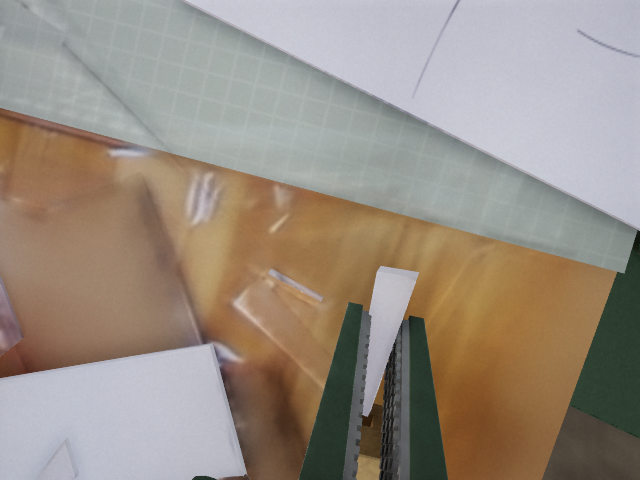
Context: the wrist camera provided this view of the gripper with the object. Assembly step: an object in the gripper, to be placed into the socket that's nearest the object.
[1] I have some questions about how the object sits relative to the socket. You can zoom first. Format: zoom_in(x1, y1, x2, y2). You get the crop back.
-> zoom_in(310, 340, 430, 460)
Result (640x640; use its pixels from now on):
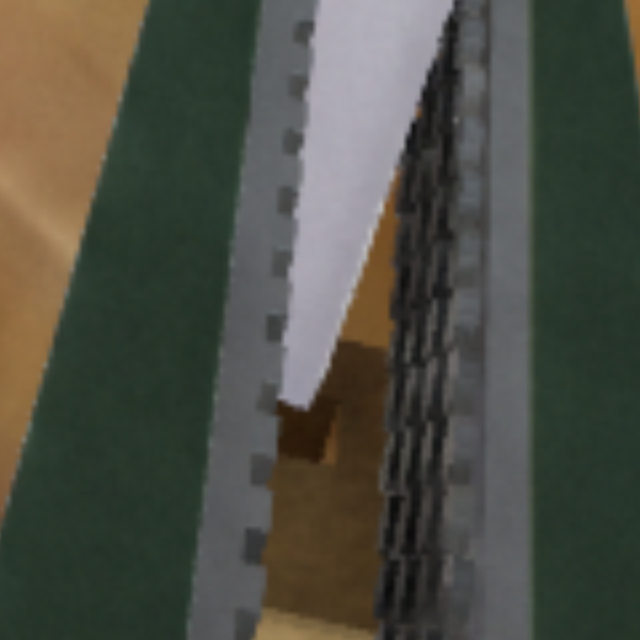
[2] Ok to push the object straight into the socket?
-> Not yet. Turn the object 14° anticlockwise, as seen from its tail end. Shift the object 2.5 mm toward the viewer. Then slide it straight in.
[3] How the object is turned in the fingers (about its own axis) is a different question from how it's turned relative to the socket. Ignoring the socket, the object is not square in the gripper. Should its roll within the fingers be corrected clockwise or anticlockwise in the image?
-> Anticlockwise
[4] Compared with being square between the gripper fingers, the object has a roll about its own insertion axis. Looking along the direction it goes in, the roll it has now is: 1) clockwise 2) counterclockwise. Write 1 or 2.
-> 1
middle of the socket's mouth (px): (256, 413)
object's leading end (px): (268, 378)
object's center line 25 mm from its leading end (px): (349, 67)
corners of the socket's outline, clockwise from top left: (179, 361), (340, 398), (336, 467), (171, 428)
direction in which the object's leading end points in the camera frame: [-0.16, 0.88, 0.44]
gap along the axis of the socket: 0.8 mm
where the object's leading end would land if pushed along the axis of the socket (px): (265, 386)
